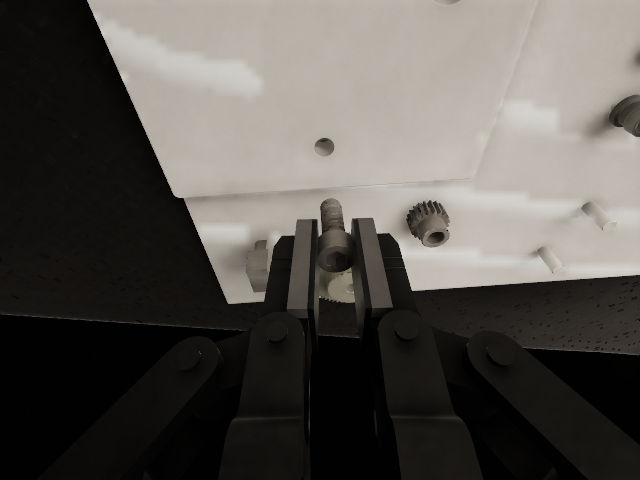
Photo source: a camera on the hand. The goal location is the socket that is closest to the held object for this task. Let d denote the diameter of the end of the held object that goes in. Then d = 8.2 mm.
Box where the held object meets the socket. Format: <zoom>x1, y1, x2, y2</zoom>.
<zoom>210, 90, 390, 270</zoom>
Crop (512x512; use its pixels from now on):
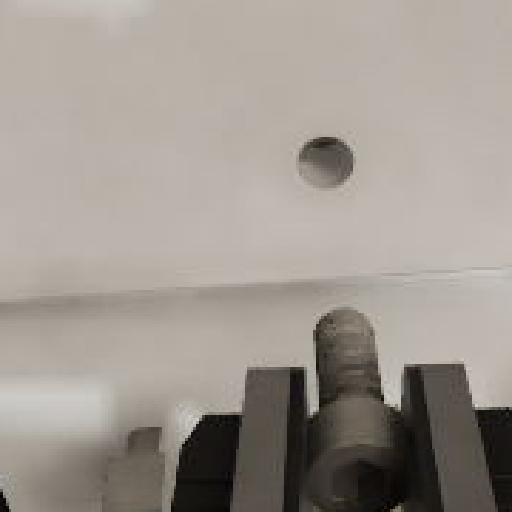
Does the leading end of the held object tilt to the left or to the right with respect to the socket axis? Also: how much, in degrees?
Right, 1 degree
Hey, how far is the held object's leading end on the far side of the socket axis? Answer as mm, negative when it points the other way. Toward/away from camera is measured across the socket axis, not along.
6.6
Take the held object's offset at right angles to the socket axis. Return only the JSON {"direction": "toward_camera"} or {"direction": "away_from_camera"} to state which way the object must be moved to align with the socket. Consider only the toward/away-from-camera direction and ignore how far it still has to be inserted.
{"direction": "toward_camera"}
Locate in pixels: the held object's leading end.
(343,332)
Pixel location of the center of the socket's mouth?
(324,164)
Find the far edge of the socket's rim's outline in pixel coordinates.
(328,189)
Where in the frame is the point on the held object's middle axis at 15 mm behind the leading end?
(351,406)
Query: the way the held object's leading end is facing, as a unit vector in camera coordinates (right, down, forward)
[-0.04, -0.69, 0.73]
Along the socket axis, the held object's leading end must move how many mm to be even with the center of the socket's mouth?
34.5 mm
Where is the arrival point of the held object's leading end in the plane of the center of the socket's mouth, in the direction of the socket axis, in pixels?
(326,201)
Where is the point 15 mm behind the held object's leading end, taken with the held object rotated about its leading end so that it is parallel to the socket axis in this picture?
(353,407)
